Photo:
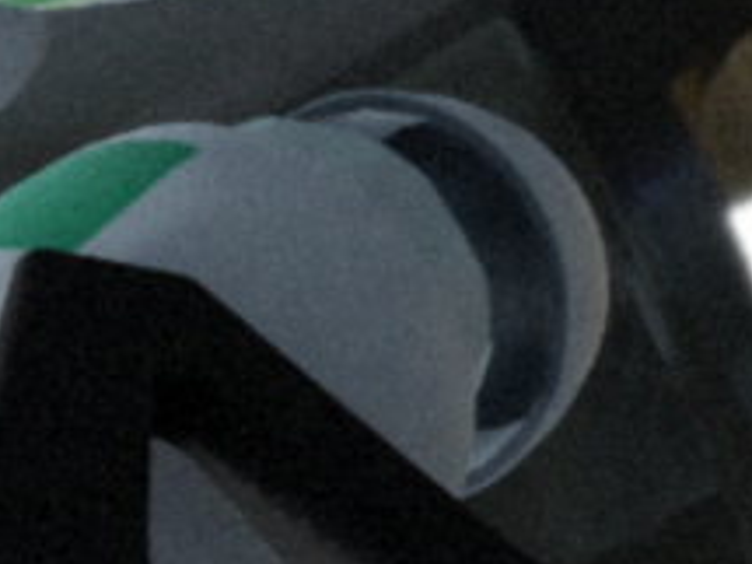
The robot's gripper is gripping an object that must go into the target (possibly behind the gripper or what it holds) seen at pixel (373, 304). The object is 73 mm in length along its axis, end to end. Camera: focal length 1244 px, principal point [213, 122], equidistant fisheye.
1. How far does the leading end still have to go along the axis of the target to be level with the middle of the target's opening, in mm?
13.0 mm
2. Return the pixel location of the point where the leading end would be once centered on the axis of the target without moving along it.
[317, 322]
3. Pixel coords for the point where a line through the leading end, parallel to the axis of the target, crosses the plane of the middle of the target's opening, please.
[359, 289]
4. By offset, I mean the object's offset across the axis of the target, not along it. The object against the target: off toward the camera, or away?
away
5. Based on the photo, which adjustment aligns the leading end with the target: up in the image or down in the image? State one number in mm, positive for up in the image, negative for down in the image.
-2.3
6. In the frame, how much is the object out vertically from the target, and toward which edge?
2.3 mm, toward the top edge
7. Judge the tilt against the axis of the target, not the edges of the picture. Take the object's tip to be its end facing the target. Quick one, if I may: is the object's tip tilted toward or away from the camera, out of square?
Away
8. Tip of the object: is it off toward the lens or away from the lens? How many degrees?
Away from the lens, 5°
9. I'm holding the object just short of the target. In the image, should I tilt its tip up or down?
Down
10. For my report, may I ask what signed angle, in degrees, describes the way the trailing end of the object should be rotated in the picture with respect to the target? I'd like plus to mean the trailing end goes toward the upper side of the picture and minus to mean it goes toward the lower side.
+13°
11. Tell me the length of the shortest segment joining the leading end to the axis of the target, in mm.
2.6
